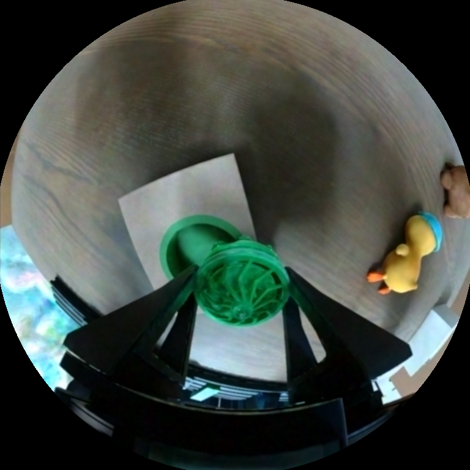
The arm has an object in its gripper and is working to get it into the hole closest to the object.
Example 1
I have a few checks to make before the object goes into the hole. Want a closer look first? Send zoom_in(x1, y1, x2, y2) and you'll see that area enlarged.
zoom_in(110, 150, 380, 420)
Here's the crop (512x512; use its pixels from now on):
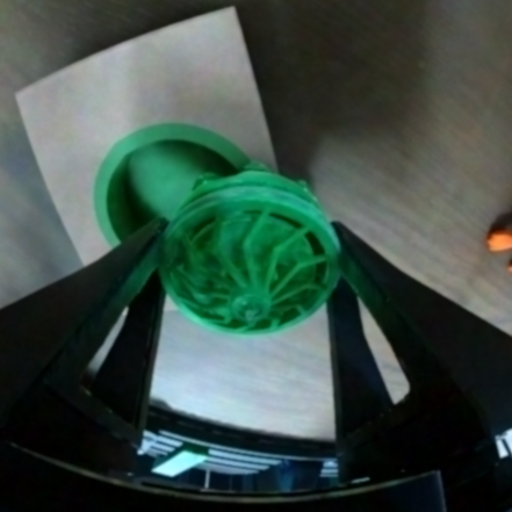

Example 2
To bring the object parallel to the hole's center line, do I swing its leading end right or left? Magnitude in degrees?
Right, 1°

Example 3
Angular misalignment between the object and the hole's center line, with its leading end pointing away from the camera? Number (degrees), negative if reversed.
-3

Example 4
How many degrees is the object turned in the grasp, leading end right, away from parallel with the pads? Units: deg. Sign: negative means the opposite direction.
0

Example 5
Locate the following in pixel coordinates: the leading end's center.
[249, 231]

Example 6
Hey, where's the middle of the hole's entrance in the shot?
[176, 214]

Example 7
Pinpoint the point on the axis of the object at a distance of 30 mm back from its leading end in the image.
[249, 294]

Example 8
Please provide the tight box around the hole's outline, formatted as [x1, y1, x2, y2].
[106, 139, 254, 276]

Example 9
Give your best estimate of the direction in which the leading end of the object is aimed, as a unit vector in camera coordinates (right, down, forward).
[0.03, -0.33, 0.94]

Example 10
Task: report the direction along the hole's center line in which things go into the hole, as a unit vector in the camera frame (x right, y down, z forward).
[0.03, -0.28, 0.96]

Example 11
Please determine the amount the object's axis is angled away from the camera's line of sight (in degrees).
32°

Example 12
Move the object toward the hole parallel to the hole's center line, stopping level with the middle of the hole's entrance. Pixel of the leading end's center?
[248, 229]

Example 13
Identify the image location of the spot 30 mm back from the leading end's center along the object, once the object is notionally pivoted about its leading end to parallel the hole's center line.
[249, 290]
